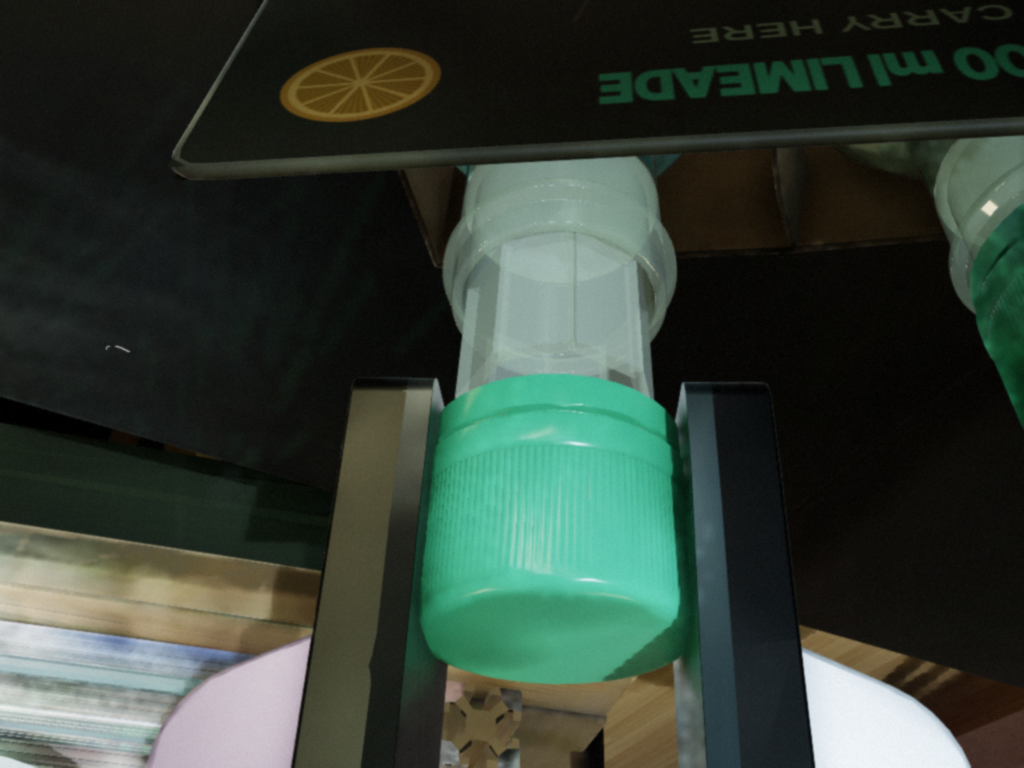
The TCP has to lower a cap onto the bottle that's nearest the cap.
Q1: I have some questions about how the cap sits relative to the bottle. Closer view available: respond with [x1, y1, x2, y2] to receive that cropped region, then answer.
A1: [330, 280, 780, 730]
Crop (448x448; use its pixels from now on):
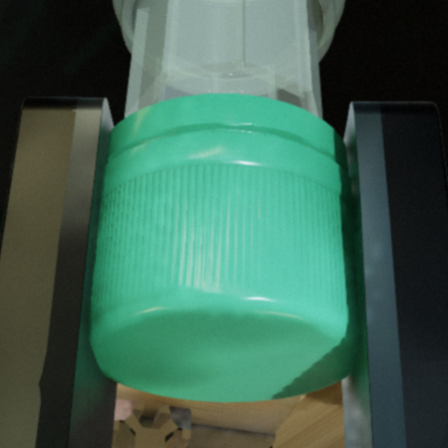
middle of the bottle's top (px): [224, 129]
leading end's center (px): [222, 165]
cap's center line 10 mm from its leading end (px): [222, 258]
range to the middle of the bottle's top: 9.1 cm
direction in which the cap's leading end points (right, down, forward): [0.03, -0.81, 0.58]
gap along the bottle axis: 4.0 mm
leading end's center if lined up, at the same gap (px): [224, 161]
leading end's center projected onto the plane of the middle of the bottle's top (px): [223, 133]

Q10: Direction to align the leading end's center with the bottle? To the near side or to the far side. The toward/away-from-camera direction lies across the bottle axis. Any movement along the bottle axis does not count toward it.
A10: near side

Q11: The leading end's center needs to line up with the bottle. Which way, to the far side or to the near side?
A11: near side

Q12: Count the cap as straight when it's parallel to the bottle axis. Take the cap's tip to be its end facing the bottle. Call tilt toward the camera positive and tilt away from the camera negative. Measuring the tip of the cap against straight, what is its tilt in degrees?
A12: +6°

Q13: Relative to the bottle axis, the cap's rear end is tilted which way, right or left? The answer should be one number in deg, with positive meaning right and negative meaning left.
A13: 1

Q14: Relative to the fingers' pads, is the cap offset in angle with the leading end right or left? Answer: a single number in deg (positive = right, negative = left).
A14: -1
